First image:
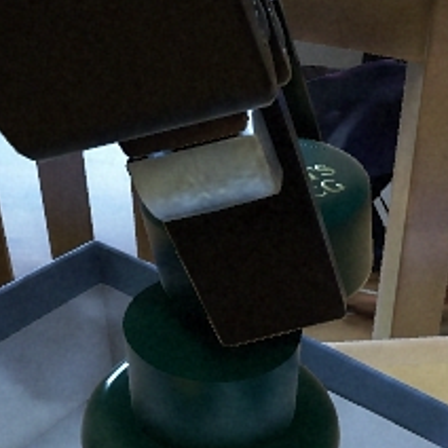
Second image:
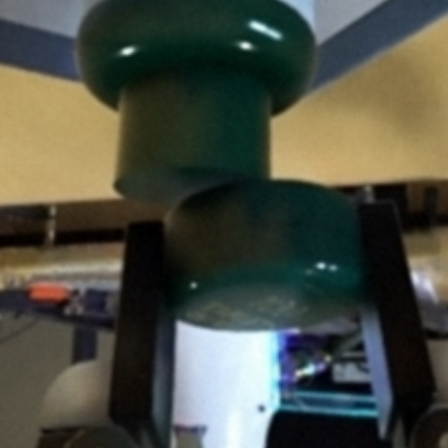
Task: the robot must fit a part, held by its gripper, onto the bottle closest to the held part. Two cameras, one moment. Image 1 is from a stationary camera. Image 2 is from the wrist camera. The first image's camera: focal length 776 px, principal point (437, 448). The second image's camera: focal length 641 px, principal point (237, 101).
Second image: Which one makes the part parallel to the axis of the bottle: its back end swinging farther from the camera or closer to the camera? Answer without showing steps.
Farther
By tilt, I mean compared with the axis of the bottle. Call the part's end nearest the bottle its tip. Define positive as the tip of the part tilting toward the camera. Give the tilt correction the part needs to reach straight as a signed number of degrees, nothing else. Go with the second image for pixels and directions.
10
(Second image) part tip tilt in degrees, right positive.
-3
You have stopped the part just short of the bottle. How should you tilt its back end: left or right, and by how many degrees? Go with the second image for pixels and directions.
Left, 3°
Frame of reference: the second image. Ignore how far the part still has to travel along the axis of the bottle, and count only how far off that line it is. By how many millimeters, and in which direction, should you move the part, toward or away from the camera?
8.1 mm toward the camera
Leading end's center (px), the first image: (268, 267)
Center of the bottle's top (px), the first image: (215, 323)
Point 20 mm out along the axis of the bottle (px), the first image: (214, 226)
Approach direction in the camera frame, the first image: [-0.20, 0.67, 0.71]
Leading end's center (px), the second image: (260, 220)
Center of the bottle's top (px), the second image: (192, 190)
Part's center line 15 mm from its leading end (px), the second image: (266, 293)
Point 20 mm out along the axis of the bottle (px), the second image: (188, 296)
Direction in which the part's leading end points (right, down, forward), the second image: [-0.05, -0.83, 0.55]
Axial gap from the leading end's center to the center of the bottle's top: 4.0 mm
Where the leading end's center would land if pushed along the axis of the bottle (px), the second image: (260, 201)
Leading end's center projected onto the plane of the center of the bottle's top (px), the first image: (268, 284)
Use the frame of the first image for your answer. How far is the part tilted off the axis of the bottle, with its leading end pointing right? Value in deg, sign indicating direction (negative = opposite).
10
